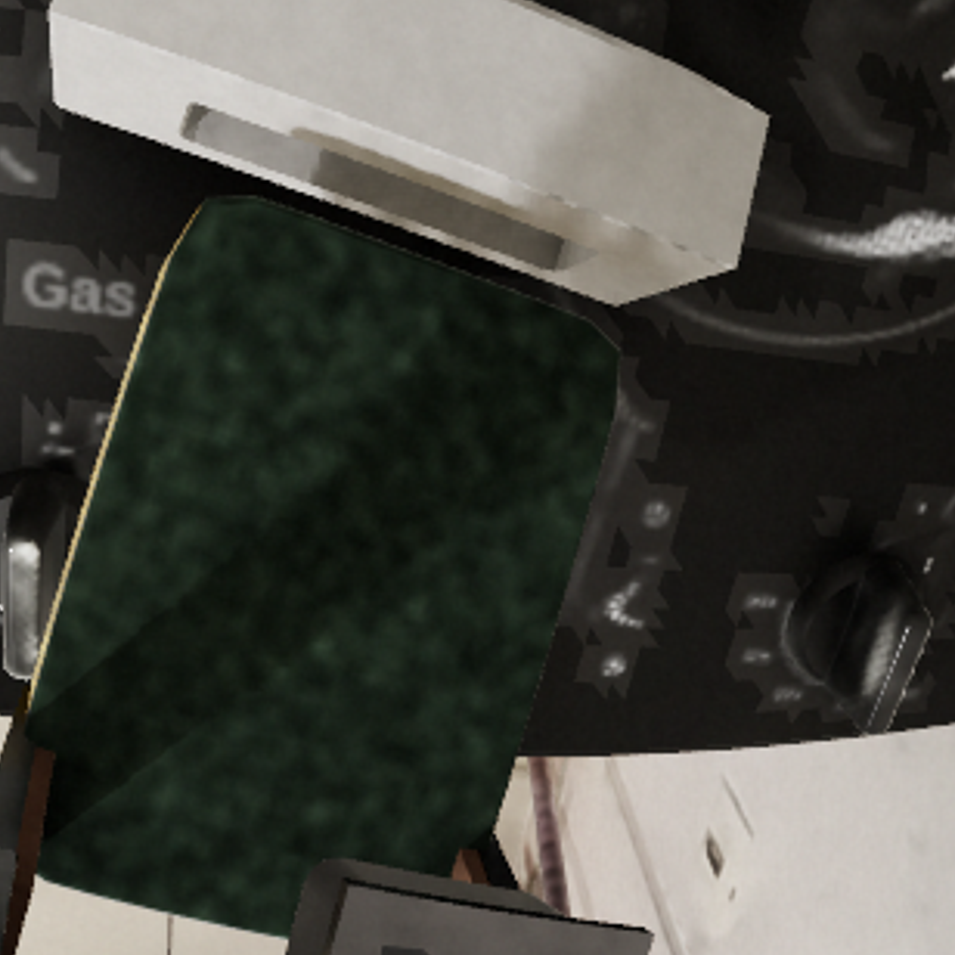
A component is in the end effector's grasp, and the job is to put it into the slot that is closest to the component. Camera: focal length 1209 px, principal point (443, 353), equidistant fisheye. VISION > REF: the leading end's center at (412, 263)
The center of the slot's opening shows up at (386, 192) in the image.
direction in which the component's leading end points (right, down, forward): [0.28, -0.94, 0.17]
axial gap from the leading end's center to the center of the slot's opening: 15 mm
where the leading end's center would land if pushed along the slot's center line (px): (438, 180)
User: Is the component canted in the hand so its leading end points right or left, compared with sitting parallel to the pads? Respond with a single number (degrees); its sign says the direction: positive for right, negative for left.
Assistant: 0
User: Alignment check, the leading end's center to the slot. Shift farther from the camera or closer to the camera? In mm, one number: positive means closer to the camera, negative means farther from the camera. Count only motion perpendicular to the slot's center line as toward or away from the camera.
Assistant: -15
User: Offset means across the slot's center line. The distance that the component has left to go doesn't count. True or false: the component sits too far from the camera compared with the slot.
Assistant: False
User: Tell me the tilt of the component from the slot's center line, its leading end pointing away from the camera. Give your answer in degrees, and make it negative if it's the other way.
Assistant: -1
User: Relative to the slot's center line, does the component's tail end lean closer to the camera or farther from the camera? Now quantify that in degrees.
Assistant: 1° farther
